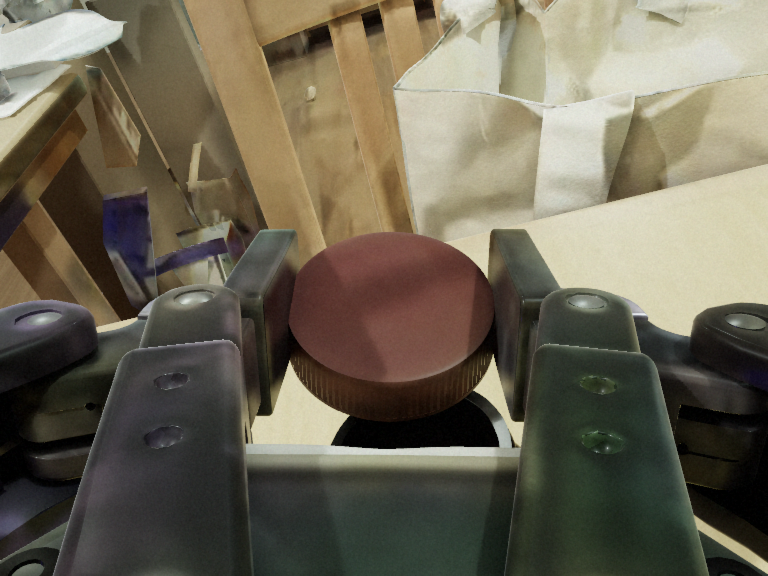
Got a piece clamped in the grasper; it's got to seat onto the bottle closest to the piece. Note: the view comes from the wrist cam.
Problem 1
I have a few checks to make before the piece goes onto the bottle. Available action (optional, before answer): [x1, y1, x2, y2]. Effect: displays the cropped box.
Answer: [180, 146, 610, 576]
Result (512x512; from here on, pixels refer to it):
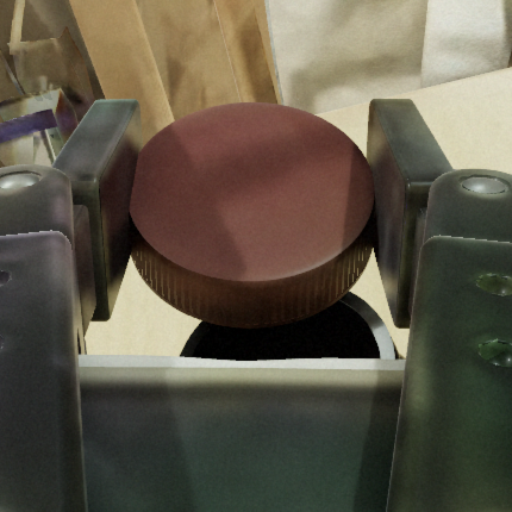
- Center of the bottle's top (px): (280, 364)
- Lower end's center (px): (250, 224)
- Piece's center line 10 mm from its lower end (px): (250, 184)
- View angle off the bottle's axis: 38°
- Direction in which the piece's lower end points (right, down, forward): [0.01, 0.71, 0.71]
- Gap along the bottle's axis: 8.9 mm
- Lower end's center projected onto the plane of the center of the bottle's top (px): (262, 260)

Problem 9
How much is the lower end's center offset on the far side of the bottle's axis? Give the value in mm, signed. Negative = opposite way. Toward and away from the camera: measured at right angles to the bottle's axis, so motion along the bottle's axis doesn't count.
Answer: +22.6

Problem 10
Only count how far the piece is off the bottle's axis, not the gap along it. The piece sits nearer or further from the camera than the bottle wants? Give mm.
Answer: Further, 22.6 mm.

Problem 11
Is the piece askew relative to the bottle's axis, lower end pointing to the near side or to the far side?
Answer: Far side

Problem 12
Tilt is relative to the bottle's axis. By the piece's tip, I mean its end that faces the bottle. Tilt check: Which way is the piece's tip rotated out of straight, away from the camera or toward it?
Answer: The tip is rotated 9° away from the camera.

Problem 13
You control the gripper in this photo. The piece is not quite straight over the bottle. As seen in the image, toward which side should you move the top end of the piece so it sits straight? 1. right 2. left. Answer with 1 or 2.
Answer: 2
